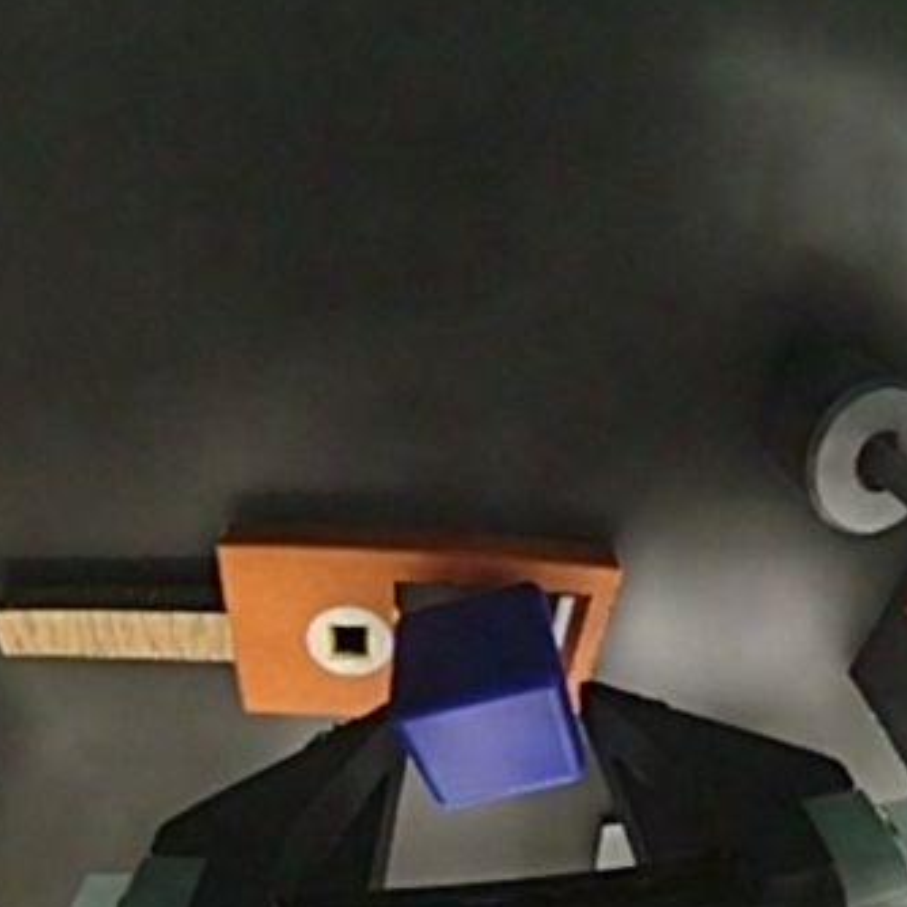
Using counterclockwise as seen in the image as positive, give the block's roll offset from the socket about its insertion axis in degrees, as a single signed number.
22
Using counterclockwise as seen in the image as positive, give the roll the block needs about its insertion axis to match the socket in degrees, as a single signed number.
-22
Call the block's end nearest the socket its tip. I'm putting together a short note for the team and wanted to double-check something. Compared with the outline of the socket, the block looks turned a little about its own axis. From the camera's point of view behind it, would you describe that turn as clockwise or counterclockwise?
Counterclockwise
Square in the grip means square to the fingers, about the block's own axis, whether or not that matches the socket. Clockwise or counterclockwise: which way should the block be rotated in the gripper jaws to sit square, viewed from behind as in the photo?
Clockwise
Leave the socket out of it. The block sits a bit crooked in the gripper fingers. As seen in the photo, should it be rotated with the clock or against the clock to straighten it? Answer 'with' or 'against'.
with
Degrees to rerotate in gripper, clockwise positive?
+11°
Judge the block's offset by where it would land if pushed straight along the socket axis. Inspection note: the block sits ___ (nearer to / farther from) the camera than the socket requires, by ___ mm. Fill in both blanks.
Nearer to, 5.8 mm
